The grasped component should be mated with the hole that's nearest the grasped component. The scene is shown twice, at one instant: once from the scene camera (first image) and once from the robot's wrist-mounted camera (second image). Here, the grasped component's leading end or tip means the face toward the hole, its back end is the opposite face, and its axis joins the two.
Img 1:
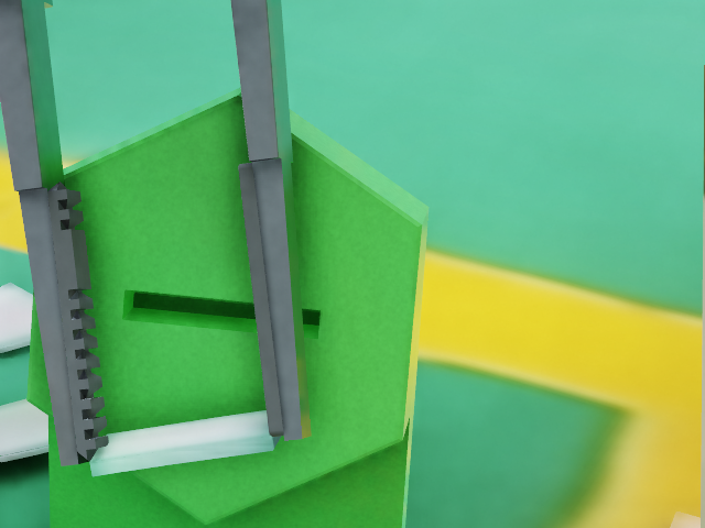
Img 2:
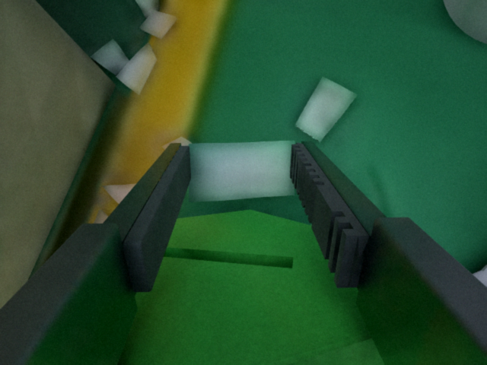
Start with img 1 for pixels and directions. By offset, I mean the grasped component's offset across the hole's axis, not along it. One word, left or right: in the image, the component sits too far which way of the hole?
left
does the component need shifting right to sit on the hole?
yes
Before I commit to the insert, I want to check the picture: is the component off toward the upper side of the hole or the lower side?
It's off toward the lower side in the picture.
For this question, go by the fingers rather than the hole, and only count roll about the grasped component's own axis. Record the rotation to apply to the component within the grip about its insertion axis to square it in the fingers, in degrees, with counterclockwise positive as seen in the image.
-2°
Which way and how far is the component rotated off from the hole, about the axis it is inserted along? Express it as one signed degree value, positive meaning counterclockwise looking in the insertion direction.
+14°
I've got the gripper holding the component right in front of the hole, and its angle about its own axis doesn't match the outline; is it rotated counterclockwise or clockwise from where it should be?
It's rotated 14° counterclockwise from where it should be.
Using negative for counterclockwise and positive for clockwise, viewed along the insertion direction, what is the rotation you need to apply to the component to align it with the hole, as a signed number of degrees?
+14°
